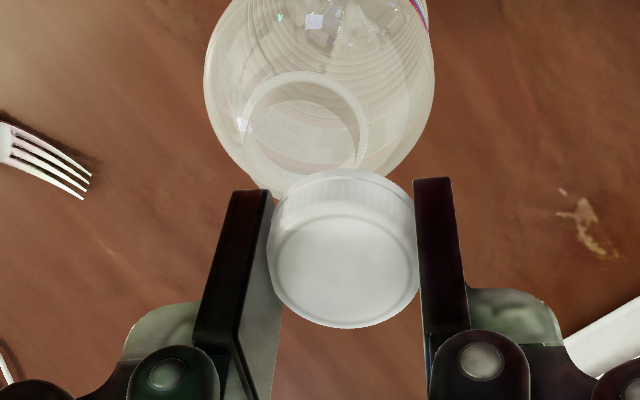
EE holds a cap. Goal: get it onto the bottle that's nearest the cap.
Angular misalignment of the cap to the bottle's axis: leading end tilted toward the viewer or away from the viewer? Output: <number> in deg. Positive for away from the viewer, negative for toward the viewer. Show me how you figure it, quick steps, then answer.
If it were straight, the cap would be seen about 31° from end-on
It's seen about 35° from end-on
Its back end leans 35 - 31 = 4° away from the viewer, so its leading end points toward the viewer
Answer: -4

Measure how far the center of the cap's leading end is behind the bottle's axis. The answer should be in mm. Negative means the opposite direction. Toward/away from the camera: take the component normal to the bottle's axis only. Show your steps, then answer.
Leading end at [346, 234], bottle at [298, 154]
Gap along the axis ≈ 23.8 mm
Pushed straight on, it lands at [353, 178]
Its miss has a component of 13.1 px away from the viewer
Scale that way ≈ 4.17 px/mm
Offset = 13.1 / 4.17 = 3.1 mm
Answer: 3.1

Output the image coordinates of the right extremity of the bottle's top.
[354, 165]

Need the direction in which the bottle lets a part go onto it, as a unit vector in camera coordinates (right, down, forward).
[0.09, -0.47, 0.88]

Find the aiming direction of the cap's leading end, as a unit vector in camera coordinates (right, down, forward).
[0.09, -0.53, 0.84]

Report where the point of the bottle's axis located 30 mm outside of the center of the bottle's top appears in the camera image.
[278, 222]

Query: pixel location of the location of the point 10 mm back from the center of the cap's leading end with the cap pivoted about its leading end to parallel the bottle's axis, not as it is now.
[343, 262]
